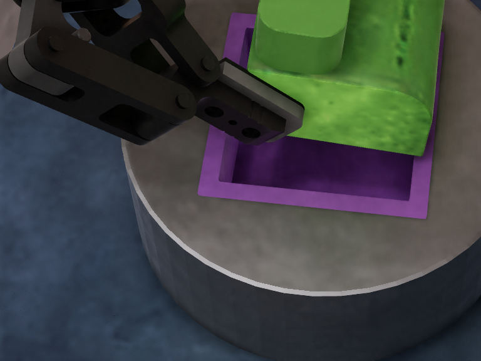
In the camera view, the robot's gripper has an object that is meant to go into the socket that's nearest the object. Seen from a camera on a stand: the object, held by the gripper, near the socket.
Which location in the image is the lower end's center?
(343, 69)
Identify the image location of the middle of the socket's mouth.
(324, 111)
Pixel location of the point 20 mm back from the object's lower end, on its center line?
(348, 37)
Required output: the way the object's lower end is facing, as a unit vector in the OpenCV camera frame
[-0.04, 0.51, 0.86]
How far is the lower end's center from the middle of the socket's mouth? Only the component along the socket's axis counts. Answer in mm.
5.0 mm
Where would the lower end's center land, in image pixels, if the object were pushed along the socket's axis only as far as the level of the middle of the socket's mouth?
(343, 77)
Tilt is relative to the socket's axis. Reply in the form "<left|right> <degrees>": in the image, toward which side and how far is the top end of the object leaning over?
right 5
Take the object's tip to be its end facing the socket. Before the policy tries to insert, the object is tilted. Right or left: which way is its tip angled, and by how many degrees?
Left, 5 degrees
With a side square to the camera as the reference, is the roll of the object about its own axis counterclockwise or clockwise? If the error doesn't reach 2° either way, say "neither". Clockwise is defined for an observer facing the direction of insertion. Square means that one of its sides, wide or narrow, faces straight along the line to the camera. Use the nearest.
neither
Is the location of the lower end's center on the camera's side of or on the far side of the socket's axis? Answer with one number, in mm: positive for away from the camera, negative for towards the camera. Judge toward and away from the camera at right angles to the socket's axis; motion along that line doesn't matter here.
14.5
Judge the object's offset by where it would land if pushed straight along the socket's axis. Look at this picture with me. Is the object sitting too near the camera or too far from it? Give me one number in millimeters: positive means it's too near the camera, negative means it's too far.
-14.5 mm
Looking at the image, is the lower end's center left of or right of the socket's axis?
right
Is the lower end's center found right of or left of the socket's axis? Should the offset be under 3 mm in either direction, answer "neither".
right
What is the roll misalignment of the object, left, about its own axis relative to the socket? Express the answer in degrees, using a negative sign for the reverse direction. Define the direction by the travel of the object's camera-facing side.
0
